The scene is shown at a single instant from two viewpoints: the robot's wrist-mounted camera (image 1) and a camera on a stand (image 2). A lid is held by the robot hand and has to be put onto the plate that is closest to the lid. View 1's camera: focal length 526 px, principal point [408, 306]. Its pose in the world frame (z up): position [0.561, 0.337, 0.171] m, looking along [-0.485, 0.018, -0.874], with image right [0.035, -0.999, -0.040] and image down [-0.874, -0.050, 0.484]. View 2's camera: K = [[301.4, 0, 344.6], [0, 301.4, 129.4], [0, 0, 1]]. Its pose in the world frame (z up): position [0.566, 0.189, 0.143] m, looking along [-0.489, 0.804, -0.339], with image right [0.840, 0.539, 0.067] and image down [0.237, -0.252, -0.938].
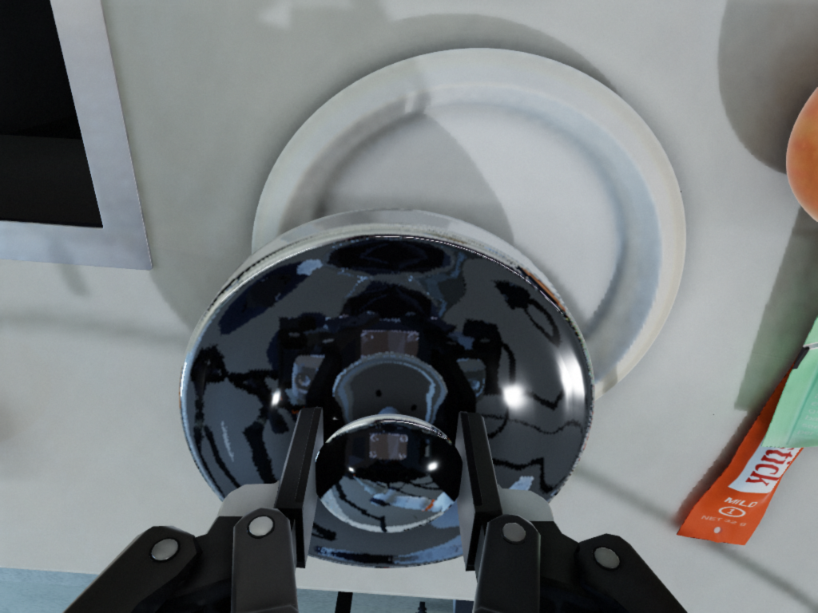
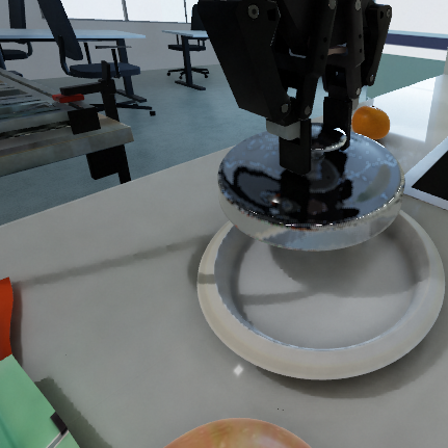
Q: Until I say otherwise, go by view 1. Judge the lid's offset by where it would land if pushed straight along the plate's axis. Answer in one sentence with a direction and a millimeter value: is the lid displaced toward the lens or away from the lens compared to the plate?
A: It is displaced 29 mm away from the lens.
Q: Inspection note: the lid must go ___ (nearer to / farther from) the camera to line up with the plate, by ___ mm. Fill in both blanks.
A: Nearer to, 29 mm
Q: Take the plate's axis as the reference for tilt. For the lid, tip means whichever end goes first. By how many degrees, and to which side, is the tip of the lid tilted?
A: 4° to the left
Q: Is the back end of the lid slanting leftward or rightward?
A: It slants rightward.
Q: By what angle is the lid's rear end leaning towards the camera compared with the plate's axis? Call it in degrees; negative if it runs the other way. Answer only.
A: 4
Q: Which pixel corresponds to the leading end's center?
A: [389, 394]
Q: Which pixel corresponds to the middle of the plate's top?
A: [461, 285]
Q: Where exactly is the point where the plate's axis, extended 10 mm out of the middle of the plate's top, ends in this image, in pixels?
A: [462, 298]
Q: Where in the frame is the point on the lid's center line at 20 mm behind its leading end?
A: [389, 432]
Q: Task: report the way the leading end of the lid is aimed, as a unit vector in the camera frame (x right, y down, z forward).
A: [-0.03, -0.42, 0.91]
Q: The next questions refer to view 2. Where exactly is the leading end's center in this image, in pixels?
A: [313, 182]
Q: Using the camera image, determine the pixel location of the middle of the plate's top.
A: [326, 246]
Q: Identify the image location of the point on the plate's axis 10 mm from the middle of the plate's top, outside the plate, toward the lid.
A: [327, 233]
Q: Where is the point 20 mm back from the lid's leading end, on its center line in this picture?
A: [315, 159]
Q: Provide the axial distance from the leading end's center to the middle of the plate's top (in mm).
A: 26
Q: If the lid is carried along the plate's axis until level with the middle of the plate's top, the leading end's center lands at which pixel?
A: [312, 212]
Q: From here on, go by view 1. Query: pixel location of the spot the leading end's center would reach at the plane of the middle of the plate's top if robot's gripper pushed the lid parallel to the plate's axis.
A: [394, 351]
